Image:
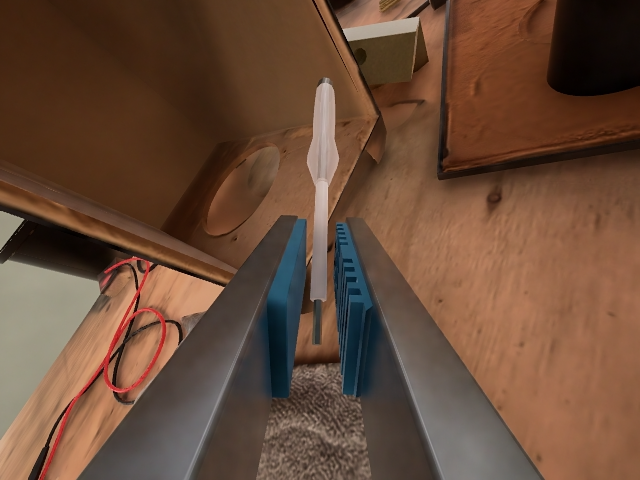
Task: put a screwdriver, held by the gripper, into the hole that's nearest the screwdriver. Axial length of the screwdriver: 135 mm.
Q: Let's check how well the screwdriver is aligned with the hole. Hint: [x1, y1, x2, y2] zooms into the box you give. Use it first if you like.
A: [250, 0, 400, 150]
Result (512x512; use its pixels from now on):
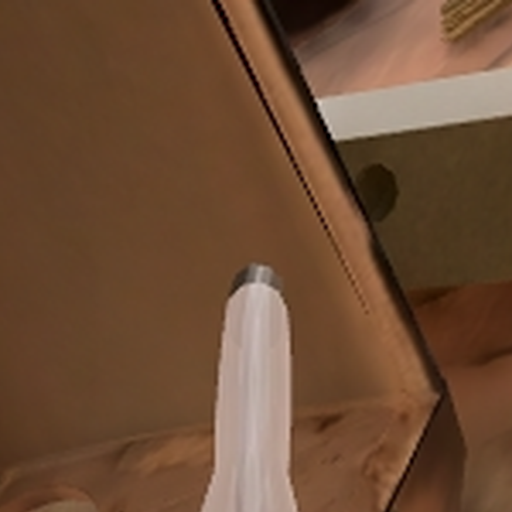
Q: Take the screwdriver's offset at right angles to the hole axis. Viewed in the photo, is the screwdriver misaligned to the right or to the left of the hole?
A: Left
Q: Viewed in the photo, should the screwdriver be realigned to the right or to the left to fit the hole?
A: Right
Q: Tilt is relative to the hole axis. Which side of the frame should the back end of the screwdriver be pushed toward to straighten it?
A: Left
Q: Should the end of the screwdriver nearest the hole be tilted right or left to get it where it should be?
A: right
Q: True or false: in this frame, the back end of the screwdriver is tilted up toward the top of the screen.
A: False
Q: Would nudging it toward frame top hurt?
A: Yes
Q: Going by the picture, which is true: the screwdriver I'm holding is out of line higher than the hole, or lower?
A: higher
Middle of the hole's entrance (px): (374, 194)
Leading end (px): (257, 292)
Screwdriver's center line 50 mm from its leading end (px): (250, 484)
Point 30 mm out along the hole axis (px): (346, 239)
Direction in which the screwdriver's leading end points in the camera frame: [0.03, -0.85, 0.53]
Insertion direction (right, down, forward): [0.29, -0.76, 0.58]
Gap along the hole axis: 87 mm
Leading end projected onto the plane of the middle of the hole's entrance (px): (365, 142)
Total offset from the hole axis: 10 mm
